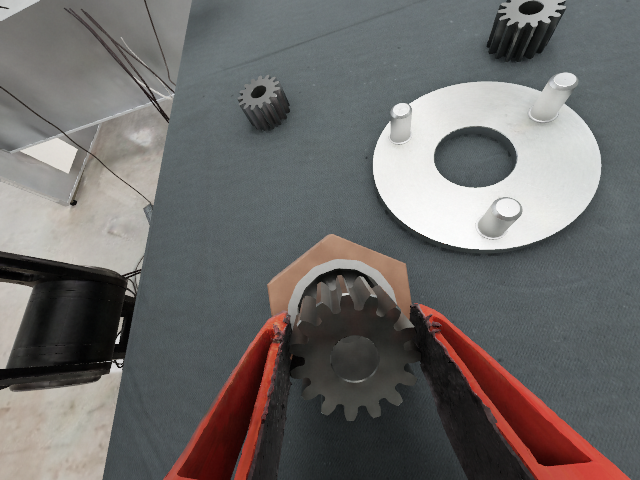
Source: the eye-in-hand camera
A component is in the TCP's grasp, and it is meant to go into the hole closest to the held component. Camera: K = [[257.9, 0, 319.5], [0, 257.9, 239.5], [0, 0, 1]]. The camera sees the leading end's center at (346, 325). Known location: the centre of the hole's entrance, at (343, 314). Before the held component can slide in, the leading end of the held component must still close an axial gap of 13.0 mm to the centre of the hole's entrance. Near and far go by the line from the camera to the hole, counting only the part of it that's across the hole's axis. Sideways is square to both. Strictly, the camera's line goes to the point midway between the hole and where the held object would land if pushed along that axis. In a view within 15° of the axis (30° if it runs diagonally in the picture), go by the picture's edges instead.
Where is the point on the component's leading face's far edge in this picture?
(369, 368)

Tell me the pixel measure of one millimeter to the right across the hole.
2.2

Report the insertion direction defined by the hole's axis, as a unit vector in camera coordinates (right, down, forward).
[-0.06, 0.01, 1.00]

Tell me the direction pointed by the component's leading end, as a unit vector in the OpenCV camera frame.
[0.01, -0.09, 1.00]

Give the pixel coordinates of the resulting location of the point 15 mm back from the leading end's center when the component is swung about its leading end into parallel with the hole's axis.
(353, 338)

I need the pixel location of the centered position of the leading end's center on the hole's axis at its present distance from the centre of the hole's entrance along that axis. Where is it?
(348, 323)

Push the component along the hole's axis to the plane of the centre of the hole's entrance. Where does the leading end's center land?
(342, 316)

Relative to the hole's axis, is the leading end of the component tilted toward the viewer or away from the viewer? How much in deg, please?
3° toward

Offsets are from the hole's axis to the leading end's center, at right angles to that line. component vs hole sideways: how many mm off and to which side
0.8 mm, left

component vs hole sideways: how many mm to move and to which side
0.8 mm, right

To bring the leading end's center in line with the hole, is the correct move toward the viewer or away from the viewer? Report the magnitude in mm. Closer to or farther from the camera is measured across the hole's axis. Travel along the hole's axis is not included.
0.3 mm toward
